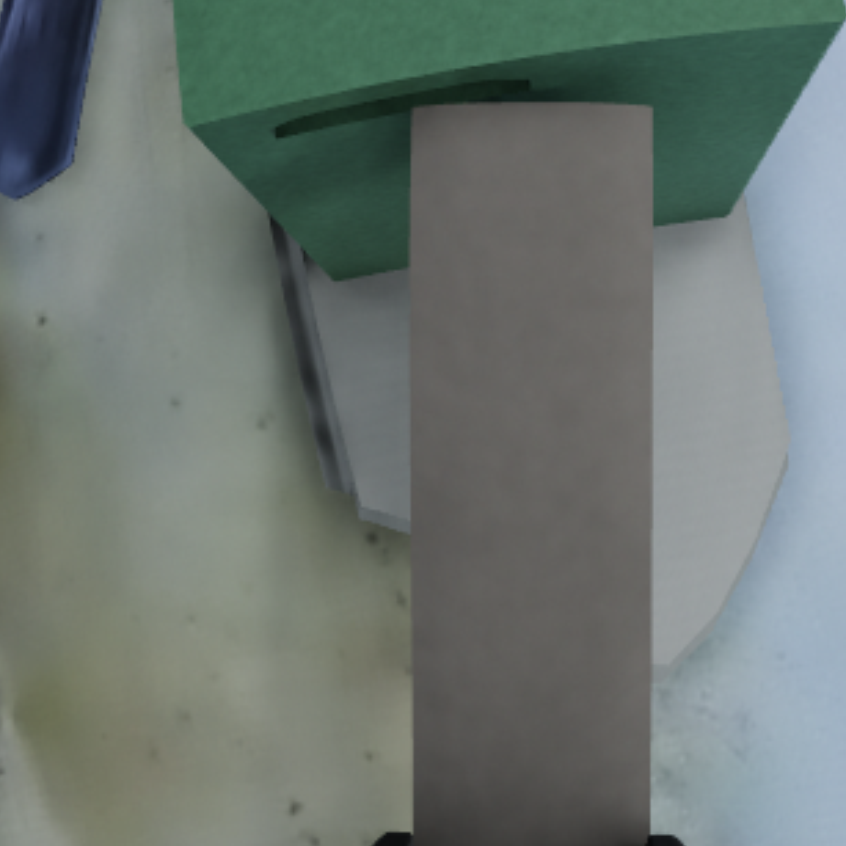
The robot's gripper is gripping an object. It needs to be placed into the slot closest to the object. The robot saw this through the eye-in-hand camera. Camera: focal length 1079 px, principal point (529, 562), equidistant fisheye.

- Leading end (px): (531, 105)
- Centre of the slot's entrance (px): (398, 104)
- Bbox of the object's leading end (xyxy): [412, 102, 651, 110]
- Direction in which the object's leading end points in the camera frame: [0.00, -1.00, -0.06]
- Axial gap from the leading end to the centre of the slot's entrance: 2.9 mm
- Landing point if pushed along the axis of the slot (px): (527, 81)
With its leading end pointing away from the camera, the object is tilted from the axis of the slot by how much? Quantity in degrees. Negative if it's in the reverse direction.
-1
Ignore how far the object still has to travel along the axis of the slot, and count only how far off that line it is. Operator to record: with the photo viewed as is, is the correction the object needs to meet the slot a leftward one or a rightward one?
Leftward
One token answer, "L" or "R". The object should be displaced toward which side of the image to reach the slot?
L
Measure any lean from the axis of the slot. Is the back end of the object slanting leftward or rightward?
It slants leftward.
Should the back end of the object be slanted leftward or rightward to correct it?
It should be slanted rightward.
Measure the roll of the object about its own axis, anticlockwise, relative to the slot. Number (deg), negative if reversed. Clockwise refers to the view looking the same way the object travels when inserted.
0
